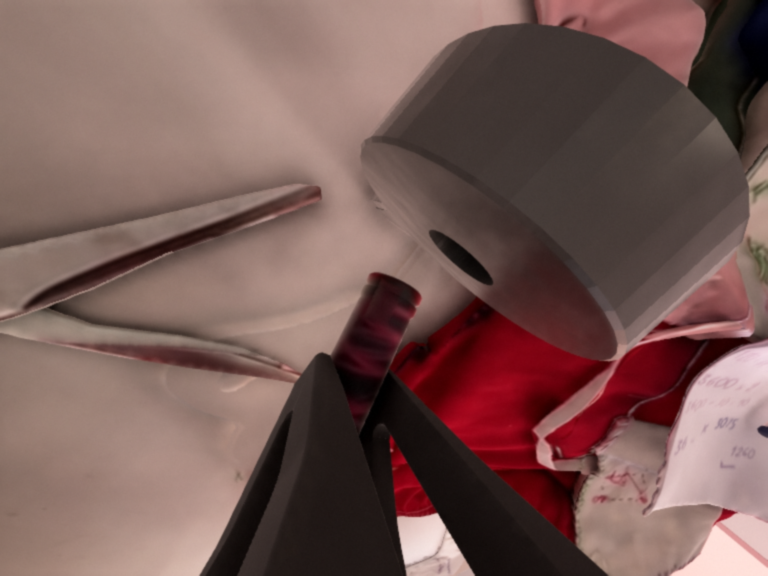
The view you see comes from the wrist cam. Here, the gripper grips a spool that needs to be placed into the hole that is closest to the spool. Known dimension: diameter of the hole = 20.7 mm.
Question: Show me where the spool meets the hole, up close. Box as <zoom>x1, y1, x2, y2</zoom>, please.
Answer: <zoom>270, 180, 550, 460</zoom>
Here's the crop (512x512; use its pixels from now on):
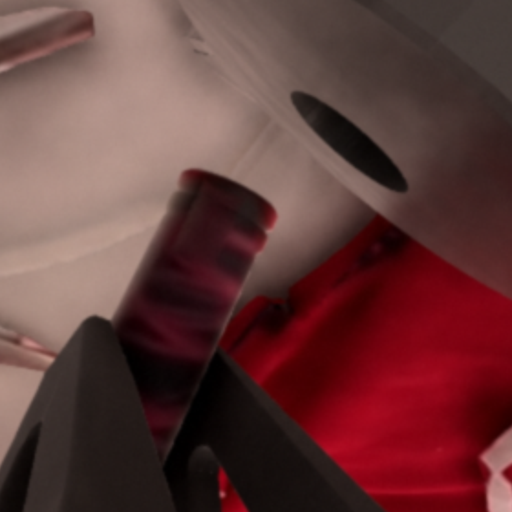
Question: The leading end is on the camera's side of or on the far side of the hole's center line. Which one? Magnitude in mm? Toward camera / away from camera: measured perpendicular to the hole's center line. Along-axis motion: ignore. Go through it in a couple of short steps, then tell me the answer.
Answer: Leading end at [231, 190], hole at [345, 142]
Gap along the axis ≈ 16.3 mm
Pushed straight in, it lands at [299, 116]
Its miss has a component of 11.4 px away from the camera
Scale that way ≈ 1.35 px/mm
Offset = 11.4 / 1.35 = 8.4 mm
Answer: 8.4 mm to the far side
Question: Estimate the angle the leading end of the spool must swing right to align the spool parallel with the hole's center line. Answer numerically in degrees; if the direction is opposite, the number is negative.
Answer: +18
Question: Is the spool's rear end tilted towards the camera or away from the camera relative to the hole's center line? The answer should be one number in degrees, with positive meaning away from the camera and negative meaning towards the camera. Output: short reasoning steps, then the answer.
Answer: If it were straight, the spool would be seen about 93° from end-on
It's seen about 79° from end-on
Its rear end leans 93 - 79 = 14° towards the camera, so its leading end points away from the camera
Answer: -14
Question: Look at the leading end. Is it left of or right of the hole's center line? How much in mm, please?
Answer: 7.7 mm left
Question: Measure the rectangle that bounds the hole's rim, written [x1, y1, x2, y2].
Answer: [290, 91, 408, 192]
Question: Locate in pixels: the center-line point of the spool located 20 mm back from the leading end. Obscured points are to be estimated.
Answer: [178, 302]
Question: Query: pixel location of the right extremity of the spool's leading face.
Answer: [279, 213]
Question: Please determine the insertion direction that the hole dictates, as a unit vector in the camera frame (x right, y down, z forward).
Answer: [0.67, -0.73, -0.10]
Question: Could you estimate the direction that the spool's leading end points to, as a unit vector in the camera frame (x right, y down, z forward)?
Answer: [0.43, -0.89, 0.15]
